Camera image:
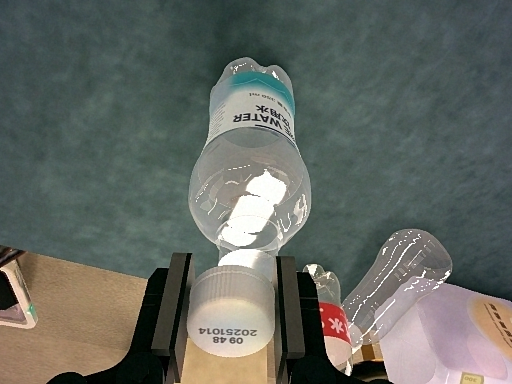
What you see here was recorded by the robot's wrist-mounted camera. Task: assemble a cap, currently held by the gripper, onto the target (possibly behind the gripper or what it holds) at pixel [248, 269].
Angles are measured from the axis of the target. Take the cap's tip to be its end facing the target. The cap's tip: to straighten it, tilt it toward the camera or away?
Toward, by 9°.
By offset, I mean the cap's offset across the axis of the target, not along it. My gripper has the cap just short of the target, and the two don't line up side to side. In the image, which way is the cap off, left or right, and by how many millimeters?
Left, 6 mm
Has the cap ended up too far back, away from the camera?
No
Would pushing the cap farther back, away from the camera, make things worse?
No
